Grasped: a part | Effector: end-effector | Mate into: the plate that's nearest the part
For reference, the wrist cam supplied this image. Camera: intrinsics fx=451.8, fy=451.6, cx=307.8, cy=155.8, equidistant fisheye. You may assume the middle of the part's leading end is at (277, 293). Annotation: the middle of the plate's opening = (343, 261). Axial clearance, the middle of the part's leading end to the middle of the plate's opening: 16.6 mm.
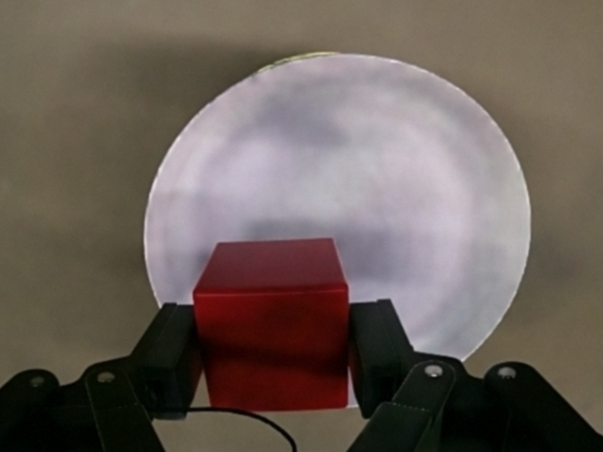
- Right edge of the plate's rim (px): (524, 239)
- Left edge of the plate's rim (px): (151, 271)
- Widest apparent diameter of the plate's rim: 379 px
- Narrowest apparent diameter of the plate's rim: 341 px
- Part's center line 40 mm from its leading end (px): (275, 341)
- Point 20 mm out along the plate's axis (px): (348, 282)
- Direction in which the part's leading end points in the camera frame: [-0.04, -0.13, 0.99]
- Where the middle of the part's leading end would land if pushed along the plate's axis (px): (278, 275)

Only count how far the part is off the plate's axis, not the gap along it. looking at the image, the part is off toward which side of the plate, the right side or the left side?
the left side

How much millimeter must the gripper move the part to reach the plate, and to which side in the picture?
29.9 mm to the right

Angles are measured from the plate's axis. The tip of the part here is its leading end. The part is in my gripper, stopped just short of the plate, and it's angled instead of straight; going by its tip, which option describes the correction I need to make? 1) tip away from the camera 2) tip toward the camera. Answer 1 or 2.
2

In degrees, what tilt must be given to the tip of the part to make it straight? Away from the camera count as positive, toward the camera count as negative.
-5.9°

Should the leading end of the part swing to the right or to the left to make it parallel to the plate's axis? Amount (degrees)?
Right, 1.1°

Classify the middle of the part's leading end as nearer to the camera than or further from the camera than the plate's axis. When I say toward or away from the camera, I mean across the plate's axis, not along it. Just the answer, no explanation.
Further
